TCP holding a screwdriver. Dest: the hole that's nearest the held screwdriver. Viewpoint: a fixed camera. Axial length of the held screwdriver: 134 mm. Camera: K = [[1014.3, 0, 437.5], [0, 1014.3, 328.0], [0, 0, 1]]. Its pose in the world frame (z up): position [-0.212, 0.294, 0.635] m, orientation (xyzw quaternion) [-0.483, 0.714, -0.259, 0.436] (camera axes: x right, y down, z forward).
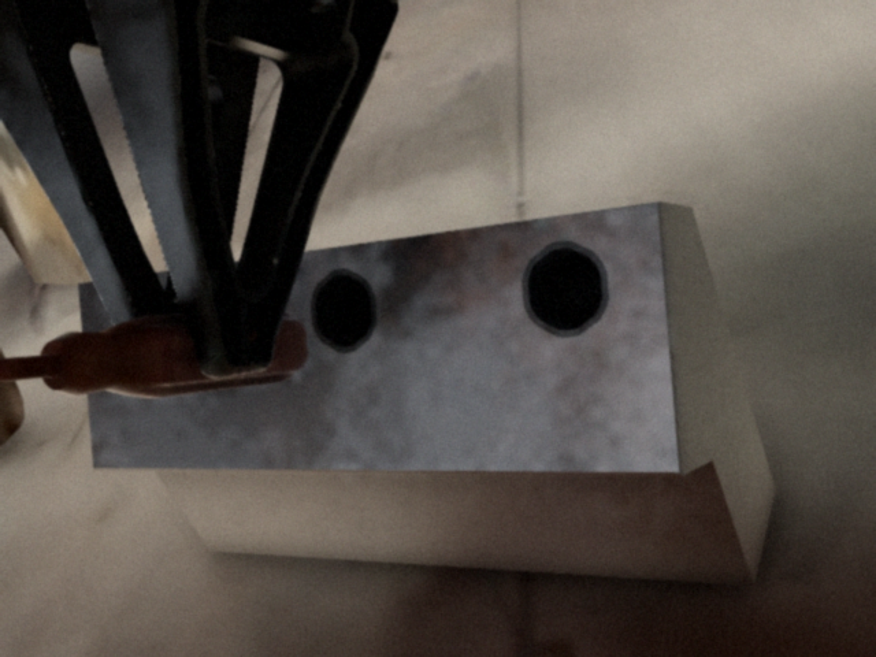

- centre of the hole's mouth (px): (343, 310)
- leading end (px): (287, 344)
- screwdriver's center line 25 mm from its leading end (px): (197, 352)
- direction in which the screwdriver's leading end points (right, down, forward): [0.51, -0.04, 0.86]
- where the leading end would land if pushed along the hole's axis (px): (331, 340)
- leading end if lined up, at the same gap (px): (299, 313)
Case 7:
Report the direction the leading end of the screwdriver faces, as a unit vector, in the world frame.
[0.69, -0.44, -0.57]
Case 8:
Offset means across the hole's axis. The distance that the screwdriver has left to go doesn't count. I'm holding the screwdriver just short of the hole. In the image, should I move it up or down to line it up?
up
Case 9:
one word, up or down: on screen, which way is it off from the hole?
down
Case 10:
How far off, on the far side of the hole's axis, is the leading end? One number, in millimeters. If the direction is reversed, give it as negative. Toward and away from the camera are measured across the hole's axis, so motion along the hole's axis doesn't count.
3.6
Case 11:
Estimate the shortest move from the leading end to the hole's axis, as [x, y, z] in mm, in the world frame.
[0.8, -5.0, 4.9]
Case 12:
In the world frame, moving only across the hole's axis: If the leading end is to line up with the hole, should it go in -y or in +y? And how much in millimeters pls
5.0 mm -y
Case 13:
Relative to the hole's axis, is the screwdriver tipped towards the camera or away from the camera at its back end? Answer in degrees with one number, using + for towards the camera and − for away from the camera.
1
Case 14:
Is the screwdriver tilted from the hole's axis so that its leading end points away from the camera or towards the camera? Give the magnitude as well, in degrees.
1 degree away
